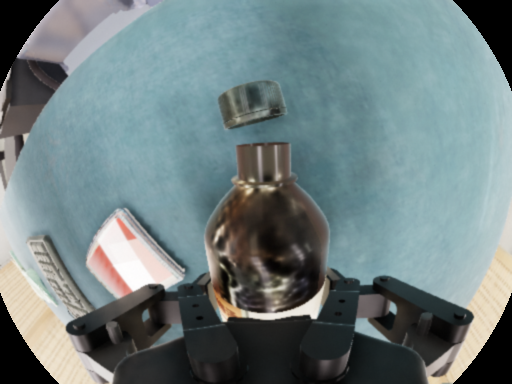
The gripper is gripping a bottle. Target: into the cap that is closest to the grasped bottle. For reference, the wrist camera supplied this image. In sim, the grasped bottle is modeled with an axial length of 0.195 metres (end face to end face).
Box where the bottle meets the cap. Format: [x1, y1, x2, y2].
[180, 80, 420, 320]
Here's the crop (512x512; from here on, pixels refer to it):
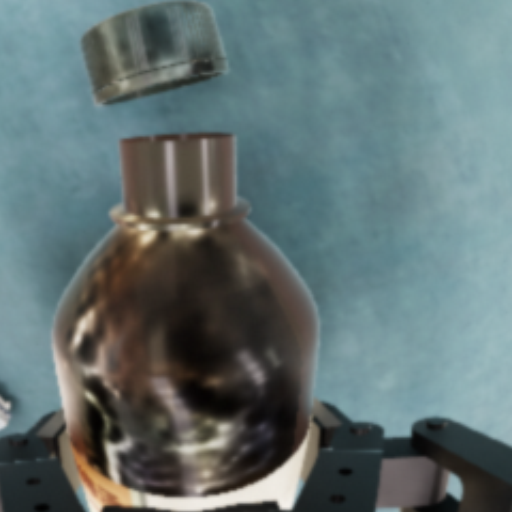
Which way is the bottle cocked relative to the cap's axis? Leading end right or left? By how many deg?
11 degrees right
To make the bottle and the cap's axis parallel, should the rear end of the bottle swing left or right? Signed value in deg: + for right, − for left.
+11
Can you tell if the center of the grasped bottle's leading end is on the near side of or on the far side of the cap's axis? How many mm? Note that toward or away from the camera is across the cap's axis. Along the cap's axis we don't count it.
Unclear from this view: somewhere between 20.0 mm to the near side and 9.0 mm to the far side. I'd look again from closer, or from another side.
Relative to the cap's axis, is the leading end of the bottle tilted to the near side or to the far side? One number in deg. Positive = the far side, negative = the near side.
0
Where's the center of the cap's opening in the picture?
(162, 88)
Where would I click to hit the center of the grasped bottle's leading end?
(176, 136)
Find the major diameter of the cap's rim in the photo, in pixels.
126
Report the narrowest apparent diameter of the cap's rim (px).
9
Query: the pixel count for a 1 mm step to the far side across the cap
0.3
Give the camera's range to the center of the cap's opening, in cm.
9.0 cm
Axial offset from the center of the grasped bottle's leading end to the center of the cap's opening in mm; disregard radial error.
11.0 mm
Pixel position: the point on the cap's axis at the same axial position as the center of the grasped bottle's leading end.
(175, 136)
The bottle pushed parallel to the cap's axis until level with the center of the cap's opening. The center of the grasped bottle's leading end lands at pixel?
(163, 87)
